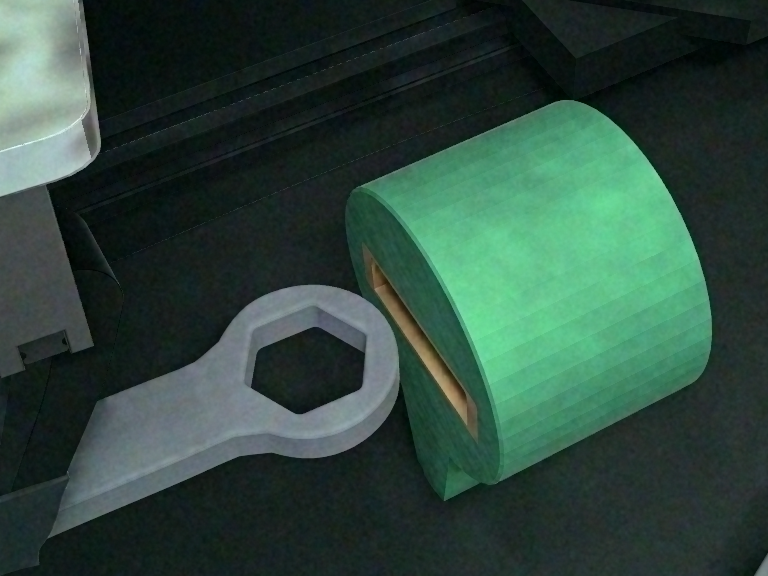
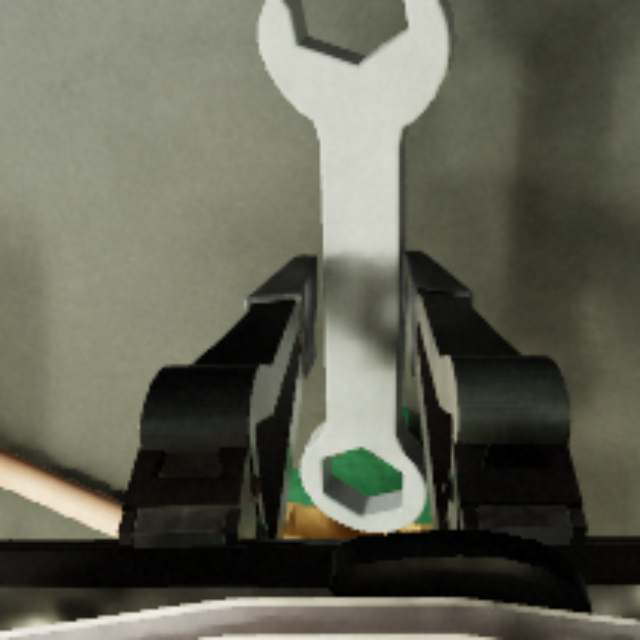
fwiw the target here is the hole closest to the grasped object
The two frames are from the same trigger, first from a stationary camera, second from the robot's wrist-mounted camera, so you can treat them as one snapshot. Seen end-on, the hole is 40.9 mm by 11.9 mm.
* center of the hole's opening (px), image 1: [417, 338]
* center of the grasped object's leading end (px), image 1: [388, 332]
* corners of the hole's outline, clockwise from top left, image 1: [370, 255], [466, 394], [467, 426], [374, 289]
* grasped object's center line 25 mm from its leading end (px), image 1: [280, 379]
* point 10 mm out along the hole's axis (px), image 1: [375, 358]
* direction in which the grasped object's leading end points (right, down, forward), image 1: [0.89, -0.38, 0.25]
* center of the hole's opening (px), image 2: [351, 530]
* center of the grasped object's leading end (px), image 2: [366, 521]
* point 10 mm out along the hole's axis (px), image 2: [350, 505]
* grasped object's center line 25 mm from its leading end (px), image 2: [366, 457]
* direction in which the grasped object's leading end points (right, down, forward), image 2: [0.01, 0.90, 0.44]
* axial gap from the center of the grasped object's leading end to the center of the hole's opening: 0.0043 m
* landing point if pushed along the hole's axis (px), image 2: [367, 531]
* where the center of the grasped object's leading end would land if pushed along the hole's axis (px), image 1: [406, 323]

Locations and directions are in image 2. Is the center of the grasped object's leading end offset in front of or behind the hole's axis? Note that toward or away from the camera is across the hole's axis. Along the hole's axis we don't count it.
in front

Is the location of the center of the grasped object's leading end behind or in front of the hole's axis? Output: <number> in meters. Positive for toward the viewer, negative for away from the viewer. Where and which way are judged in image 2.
0.0008

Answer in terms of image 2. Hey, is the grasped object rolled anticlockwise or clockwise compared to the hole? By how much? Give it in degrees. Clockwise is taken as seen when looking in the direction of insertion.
clockwise, 1.4 deg

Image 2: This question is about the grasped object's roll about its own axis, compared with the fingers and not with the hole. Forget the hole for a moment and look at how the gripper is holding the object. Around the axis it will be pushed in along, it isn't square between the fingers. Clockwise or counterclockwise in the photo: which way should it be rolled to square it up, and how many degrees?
counterclockwise, 14.0 degrees

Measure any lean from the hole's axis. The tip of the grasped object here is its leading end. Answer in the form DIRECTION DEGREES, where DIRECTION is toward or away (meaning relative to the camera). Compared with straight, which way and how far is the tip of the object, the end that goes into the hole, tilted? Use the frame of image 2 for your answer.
away 1.5

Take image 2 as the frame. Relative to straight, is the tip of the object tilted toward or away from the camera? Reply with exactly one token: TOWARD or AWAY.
AWAY

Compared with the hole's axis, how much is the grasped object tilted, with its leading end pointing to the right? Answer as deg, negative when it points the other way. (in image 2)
-0.8

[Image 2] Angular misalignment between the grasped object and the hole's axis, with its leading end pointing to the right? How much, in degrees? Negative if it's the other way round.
-0.8
